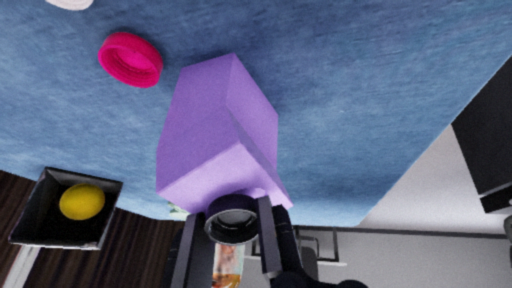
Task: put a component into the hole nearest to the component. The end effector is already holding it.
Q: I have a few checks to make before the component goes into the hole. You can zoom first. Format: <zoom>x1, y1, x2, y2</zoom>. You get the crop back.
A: <zoom>160, 138, 310, 288</zoom>
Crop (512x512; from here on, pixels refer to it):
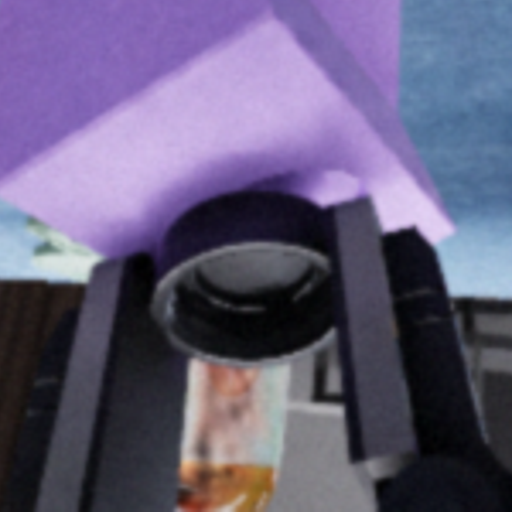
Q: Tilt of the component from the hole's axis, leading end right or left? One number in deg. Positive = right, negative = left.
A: 12
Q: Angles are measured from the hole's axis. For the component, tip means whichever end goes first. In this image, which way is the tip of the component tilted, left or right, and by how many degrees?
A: Right, 12 degrees
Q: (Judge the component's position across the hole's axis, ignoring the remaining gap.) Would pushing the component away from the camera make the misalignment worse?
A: No
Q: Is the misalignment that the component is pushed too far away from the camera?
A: No
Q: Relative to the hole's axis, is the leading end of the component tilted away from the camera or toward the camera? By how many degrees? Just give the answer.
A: Away, 8 degrees
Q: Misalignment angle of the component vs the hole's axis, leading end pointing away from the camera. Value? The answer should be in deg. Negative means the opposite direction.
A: 8
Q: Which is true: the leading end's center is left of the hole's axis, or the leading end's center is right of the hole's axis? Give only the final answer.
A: Left
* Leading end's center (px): (254, 251)
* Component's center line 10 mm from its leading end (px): (255, 308)
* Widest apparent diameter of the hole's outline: 189 px
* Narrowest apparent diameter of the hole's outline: 104 px
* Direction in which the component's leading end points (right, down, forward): [-0.09, -0.57, 0.82]
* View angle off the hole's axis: 57 degrees
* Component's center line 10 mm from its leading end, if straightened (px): (270, 309)
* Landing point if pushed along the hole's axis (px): (249, 233)
